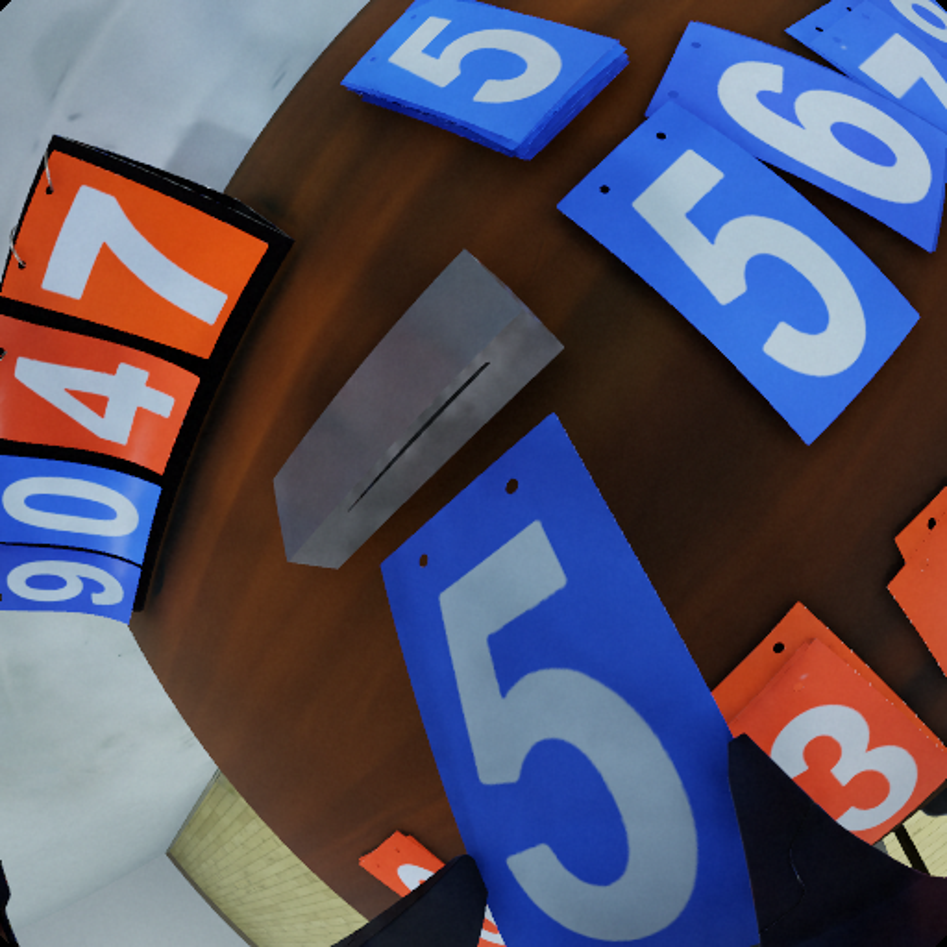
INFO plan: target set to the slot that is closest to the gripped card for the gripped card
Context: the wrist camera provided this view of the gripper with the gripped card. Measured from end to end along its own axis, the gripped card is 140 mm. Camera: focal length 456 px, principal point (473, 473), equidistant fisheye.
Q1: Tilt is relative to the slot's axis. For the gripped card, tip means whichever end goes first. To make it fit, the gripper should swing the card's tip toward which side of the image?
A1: Left
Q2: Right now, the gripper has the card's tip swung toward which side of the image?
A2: Right
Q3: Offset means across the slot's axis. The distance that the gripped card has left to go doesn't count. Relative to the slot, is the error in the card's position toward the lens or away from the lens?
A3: Toward the lens
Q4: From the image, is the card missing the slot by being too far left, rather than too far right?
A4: No
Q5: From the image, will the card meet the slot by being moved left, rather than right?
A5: Yes
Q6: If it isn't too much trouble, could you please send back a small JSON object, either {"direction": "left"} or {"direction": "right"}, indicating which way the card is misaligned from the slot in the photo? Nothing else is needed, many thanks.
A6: {"direction": "right"}
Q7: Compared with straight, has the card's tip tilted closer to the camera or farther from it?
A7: Farther from the camera.
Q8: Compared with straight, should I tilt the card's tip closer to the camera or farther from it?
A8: Closer to the camera.
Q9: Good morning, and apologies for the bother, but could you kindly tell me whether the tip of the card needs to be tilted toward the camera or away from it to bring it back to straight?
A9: Toward
